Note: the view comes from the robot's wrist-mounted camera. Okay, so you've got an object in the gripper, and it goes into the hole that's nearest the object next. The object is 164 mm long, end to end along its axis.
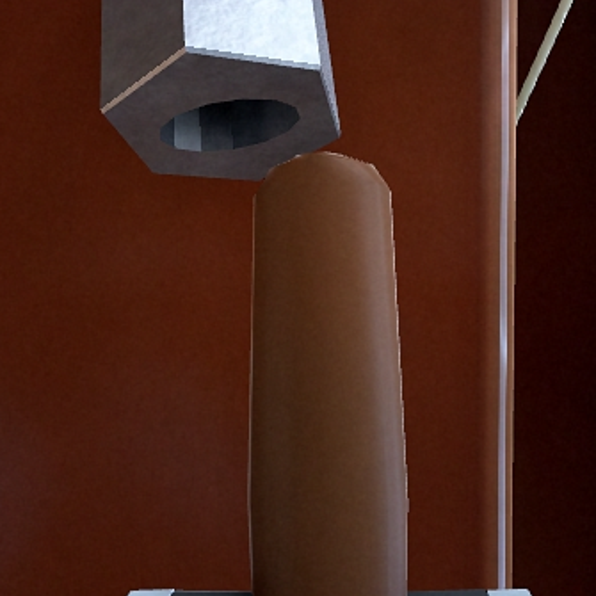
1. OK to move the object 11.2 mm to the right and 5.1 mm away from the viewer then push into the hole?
Not yet. That move goes the wrong way. Swing the object's tail end 4.9° to the right and 15.8° toward the viewer, pivoting on its leading end. Shift the object 11.2 mm to the left and 5.1 mm away from the viewer. Then slide it straight in.
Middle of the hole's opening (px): [228, 126]
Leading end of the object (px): [320, 163]
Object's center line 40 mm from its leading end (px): [325, 504]
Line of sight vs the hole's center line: 56.8°
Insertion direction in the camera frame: [-0.11, -0.92, 0.38]
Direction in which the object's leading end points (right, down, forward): [-0.02, -0.99, 0.12]
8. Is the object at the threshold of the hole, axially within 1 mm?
No
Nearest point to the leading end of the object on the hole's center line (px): [232, 191]
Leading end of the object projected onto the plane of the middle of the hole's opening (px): [312, 96]
